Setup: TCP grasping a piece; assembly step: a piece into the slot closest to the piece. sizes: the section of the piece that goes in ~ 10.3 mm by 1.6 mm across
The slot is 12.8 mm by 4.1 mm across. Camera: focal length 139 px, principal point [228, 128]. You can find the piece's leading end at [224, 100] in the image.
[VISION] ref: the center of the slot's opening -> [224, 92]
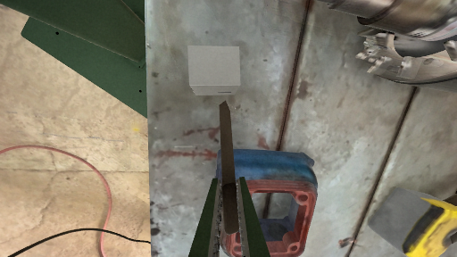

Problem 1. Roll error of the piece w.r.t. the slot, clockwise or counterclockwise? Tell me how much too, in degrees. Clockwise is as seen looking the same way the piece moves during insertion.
Unclear from this view: somewhere between 29° clockwise and 13° counterclockwise. I'd look again from closer, or from another side.
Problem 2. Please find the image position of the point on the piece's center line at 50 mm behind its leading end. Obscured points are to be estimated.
[227, 154]
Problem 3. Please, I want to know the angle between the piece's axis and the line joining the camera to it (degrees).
80°
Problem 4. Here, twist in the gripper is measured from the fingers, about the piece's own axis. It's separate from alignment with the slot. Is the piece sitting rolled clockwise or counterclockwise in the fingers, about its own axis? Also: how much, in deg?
Unclear from this view: somewhere between 38° clockwise and 4° counterclockwise. I'd look again from closer, or from another side.
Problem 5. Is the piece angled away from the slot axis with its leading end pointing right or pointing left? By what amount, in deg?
Left, 1°
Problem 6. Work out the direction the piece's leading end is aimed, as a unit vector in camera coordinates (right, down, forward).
[-0.06, -1.00, -0.02]
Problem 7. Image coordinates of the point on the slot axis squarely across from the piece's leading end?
[225, 101]
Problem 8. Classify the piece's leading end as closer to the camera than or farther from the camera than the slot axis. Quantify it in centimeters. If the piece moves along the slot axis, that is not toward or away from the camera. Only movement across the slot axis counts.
Hard to tell from this view: probably between 1.20 cm closer and 0.40 cm farther. A closer look or another angle would help.
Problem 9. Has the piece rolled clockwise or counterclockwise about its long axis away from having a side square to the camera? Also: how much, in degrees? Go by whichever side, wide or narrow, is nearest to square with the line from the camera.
Hard to tell from this view: somewhere between 54° clockwise and 12° clockwise. A closer look or another angle would help.
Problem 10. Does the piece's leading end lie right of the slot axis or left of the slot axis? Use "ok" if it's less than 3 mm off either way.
ok
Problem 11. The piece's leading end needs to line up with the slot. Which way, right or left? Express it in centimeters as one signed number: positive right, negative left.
0.05
